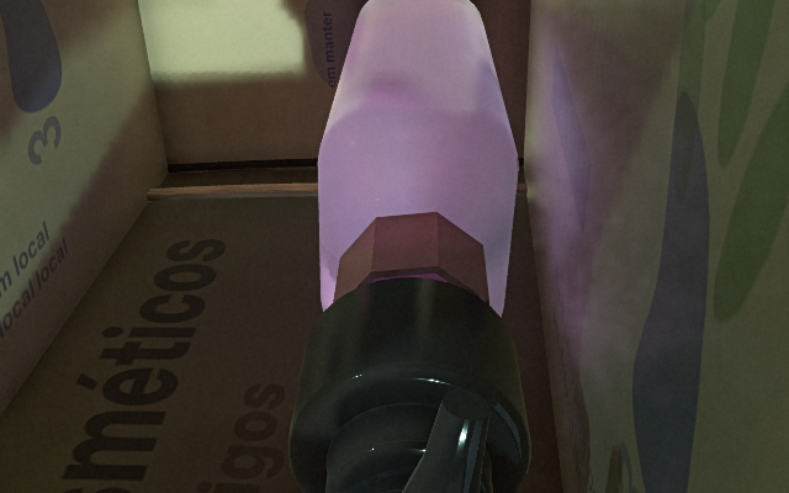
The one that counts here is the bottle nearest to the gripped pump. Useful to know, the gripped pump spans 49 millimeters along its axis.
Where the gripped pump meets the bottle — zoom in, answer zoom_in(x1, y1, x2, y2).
zoom_in(100, 53, 540, 493)
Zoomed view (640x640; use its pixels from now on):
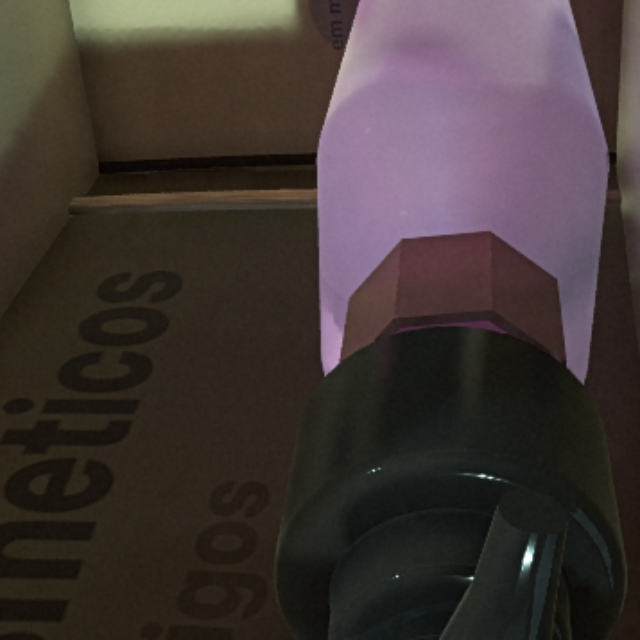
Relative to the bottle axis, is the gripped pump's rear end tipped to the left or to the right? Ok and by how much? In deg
0.3 deg right
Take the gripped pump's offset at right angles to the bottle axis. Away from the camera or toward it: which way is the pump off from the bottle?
toward
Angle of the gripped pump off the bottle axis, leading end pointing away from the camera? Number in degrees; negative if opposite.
+0.2
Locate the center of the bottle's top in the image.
(455, 410)
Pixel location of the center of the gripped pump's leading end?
(450, 456)
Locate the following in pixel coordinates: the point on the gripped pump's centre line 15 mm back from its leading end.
(450, 547)
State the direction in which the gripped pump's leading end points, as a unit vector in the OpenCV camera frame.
[0.02, -0.51, 0.86]
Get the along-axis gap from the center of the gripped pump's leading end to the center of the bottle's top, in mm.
11
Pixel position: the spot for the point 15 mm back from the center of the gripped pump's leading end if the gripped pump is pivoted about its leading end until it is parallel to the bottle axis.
(449, 547)
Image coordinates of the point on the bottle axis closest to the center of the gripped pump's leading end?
(454, 468)
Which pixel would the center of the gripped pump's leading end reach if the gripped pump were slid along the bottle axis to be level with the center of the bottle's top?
(451, 399)
